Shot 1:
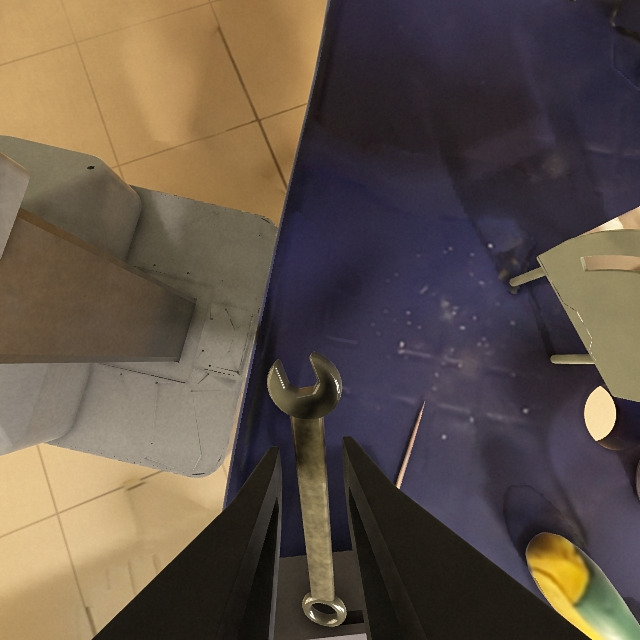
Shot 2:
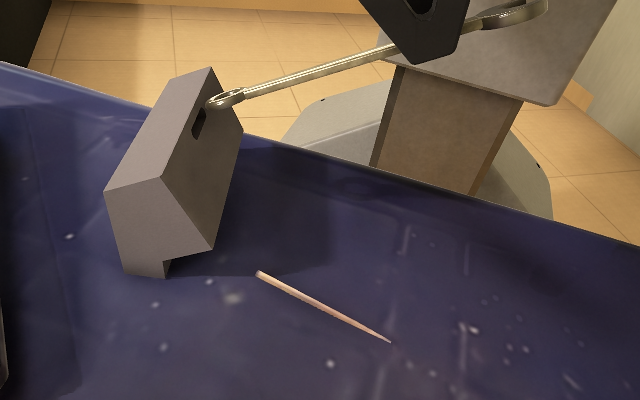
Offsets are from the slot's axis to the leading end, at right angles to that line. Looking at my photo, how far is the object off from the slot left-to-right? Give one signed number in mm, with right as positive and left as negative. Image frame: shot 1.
-9 mm
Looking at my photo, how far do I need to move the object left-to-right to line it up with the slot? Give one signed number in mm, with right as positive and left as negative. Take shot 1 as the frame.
+9 mm
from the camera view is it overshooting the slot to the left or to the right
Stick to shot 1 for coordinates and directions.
to the left
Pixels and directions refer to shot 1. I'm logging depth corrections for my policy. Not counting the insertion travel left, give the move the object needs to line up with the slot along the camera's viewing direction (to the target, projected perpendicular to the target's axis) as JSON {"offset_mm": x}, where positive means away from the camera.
{"offset_mm": 2}
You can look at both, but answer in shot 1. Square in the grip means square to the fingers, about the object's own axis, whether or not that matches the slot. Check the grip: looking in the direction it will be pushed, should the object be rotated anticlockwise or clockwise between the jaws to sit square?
It should be rotated anticlockwise between the jaws.
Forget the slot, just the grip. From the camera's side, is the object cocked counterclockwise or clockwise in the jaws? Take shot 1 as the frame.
clockwise
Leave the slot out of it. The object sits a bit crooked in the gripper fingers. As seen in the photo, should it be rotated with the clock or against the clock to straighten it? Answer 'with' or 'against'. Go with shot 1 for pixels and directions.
against
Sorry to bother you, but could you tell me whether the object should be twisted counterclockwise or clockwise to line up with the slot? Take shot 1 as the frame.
Counterclockwise
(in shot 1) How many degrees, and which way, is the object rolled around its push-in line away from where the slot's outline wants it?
14° clockwise.
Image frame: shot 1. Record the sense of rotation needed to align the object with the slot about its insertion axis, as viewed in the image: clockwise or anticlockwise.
anticlockwise
